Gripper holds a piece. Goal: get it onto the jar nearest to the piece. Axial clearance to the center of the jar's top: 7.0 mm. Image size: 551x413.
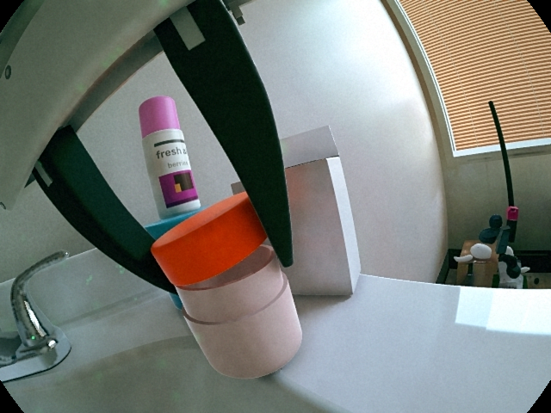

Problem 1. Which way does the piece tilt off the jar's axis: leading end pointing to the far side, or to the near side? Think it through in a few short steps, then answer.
If it were straight, the piece would be seen about 76° from end-on
It's seen about 74° from end-on
Its tail end leans 76 - 74 = 2° to the near side, so its leading end points to the far side
Answer: Far side
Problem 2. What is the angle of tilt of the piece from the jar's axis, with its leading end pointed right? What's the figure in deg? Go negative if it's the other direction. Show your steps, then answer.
Leading end at [219, 249]
10 mm back along its center line: [209, 231]
If it were straight, that would be at [213, 229]
The difference has a component of 4.4 px left
At about 2.15 px/mm, that's 4.4 / 2.15 = 2.0 mm
Its tail end leans asin(2.0 / 10) = 12° that way, so its leading end points right
Answer: 12
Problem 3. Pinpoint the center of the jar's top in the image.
[223, 264]
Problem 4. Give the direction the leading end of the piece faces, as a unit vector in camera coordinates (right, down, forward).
[0.42, 0.88, 0.22]
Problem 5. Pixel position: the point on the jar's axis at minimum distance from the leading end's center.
[218, 250]
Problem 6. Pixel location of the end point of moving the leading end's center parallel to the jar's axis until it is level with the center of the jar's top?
[224, 263]
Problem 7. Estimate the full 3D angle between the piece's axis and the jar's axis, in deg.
12
